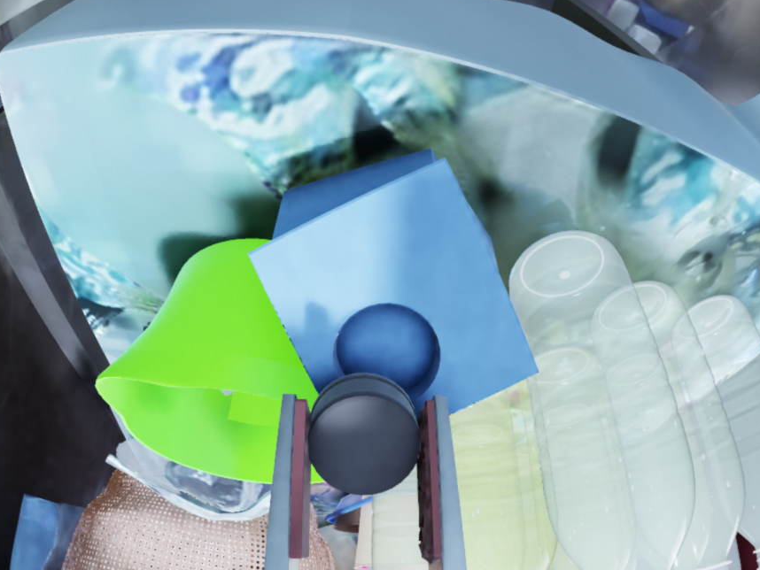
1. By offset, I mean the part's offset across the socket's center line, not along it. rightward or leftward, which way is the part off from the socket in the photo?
leftward

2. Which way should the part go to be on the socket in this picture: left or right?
right

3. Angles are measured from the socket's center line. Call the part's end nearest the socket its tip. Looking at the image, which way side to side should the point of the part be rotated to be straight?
Right

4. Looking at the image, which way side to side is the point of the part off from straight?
Left

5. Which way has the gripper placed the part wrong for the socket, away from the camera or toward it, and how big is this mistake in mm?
Away from the camera, 21 mm.

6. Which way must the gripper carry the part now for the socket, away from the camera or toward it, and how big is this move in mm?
Toward the camera, 21 mm.
